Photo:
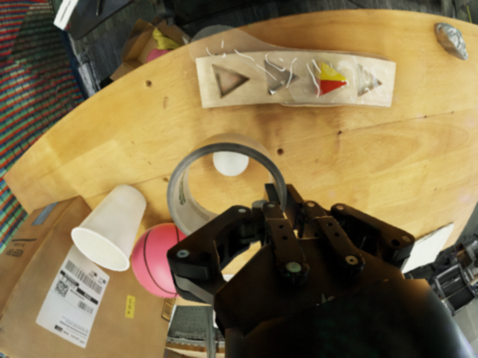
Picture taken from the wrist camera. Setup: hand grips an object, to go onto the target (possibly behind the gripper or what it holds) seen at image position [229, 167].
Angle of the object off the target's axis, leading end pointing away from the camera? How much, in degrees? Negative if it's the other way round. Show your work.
Leading end at (227, 179)
30 mm back along its center line: (225, 192)
If it were straight, that would be at (224, 199)
The difference has a component of 7.0 px closer to the camera
At about 0.92 px/mm, that's 7.0 / 0.92 = 7.6 mm
Its back end leans asin(7.6 / 30) = 15° that way, so its leading end points farther from the camera
Answer: 15
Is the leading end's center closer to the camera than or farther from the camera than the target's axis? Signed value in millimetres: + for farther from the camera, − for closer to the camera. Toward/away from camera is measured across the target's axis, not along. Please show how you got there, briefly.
Leading end at (227, 179), target at (229, 167)
Gap along the axis ≈ 20.9 mm
Pushed straight on, it lands at (229, 167)
Its miss has a component of 0.3 px farther from the camera
Scale that way ≈ 0.82 px/mm
Offset = 0.3 / 0.82 = 0.4 mm
Answer: 0.4
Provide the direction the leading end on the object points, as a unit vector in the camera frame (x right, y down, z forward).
[0.00, -0.35, 0.94]
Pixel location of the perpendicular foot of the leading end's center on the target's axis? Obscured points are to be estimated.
(227, 179)
